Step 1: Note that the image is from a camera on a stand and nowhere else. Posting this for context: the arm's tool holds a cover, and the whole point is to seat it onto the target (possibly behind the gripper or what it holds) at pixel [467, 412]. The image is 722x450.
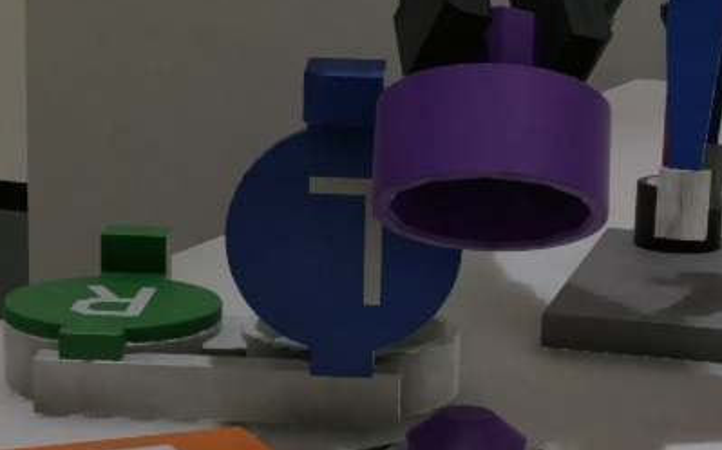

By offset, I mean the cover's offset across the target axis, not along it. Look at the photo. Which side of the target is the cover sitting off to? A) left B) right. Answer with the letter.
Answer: B

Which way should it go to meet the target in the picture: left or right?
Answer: Left

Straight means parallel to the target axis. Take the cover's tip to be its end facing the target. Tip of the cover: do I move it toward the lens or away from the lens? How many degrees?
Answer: Away from the lens, 30°

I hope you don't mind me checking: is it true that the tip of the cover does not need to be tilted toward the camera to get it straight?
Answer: Yes

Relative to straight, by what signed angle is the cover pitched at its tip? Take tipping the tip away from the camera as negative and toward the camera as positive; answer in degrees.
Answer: +30°
